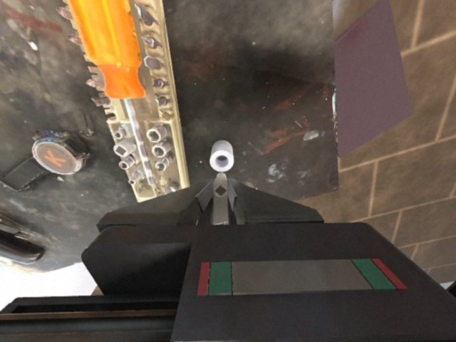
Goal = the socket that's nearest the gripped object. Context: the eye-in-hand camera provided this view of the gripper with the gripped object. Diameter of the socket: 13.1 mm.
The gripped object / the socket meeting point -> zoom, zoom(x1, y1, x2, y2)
zoom(150, 120, 250, 220)
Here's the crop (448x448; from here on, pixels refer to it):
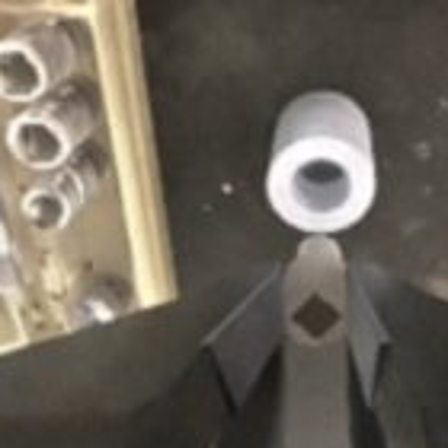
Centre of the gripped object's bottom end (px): (319, 253)
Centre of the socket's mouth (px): (320, 186)
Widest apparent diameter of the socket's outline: 61 px
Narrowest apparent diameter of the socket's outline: 54 px
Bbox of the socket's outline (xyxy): [290, 159, 351, 213]
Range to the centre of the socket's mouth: 14.8 cm
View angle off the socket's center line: 26°
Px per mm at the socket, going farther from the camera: 4.1
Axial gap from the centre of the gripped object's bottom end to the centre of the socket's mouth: 18 mm
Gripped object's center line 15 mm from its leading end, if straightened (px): (317, 297)
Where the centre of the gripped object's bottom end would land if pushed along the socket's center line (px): (320, 210)
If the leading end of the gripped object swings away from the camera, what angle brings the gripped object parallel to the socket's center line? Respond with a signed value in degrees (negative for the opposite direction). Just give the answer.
-7
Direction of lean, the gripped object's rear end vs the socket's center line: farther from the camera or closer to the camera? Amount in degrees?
7° closer
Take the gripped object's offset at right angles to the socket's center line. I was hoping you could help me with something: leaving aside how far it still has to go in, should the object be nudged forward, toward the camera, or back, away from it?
forward
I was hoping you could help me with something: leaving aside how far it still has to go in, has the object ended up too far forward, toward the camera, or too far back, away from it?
back
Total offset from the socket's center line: 6 mm
